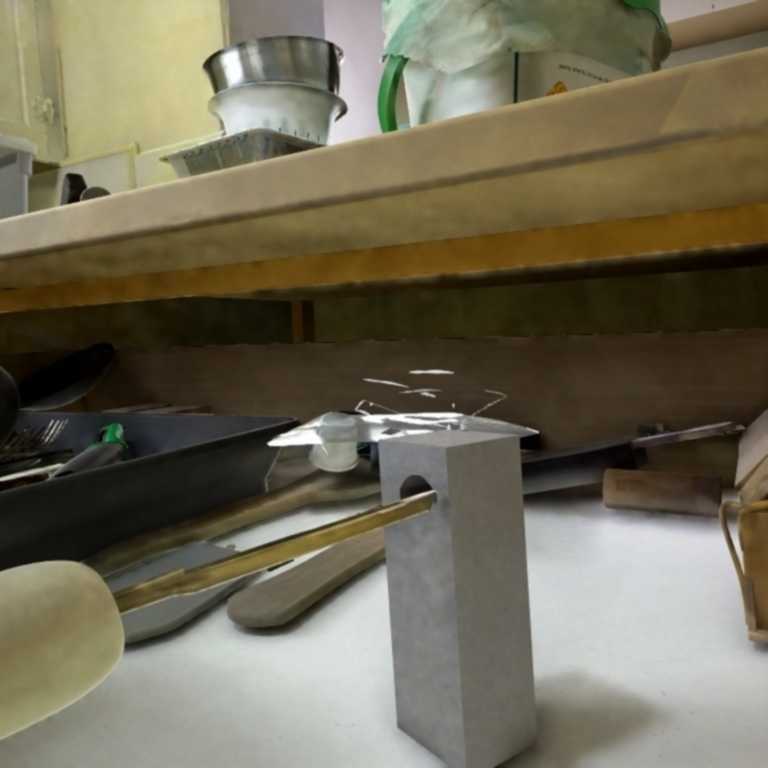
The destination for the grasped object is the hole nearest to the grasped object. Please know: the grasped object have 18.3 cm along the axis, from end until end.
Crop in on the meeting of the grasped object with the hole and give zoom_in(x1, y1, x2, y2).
zoom_in(320, 360, 550, 590)
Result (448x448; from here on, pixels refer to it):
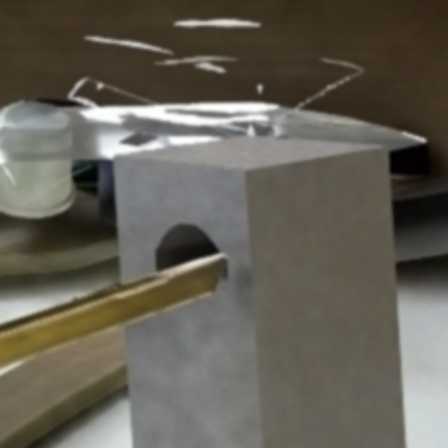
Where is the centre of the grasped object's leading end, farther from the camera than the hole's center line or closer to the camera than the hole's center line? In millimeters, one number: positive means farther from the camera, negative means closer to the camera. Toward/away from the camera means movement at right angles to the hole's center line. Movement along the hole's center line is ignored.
-8.2
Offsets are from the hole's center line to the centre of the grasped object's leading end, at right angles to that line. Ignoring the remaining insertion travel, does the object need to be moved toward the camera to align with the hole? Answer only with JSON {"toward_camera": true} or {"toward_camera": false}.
{"toward_camera": false}
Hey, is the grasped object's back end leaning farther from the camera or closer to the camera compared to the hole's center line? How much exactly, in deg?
1 deg closer
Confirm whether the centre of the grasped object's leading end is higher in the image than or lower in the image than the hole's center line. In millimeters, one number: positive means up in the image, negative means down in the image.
-1.2
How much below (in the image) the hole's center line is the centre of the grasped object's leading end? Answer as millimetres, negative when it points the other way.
1.2
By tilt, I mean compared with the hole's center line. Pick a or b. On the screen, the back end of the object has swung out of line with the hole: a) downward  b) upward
a
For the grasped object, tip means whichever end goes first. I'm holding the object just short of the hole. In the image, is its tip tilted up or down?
Up
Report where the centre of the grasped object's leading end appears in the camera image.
(225, 256)
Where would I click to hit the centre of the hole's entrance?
(189, 253)
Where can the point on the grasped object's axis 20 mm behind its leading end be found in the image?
(86, 312)
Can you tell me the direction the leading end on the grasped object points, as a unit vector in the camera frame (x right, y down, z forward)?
[0.78, -0.19, 0.60]
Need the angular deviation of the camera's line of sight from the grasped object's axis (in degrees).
52
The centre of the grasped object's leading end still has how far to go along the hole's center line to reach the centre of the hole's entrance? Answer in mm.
1.1 mm
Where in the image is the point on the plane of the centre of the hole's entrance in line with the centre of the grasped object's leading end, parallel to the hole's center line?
(232, 255)
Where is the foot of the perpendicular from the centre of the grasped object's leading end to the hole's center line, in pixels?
(182, 255)
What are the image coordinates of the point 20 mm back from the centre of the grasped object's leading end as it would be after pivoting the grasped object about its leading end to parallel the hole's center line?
(78, 288)
